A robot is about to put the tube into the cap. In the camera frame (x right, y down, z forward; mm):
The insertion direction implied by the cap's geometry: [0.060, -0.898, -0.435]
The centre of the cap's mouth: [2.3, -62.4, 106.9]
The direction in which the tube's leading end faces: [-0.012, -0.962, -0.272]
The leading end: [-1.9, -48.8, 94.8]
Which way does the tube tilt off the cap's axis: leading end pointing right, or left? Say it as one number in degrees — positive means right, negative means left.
-4
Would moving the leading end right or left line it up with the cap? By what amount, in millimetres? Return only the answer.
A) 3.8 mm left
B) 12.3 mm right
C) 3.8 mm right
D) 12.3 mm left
C
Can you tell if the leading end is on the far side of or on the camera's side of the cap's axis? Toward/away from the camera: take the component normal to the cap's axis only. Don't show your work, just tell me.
Camera's side
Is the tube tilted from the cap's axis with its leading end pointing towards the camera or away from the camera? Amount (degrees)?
Away, 10°
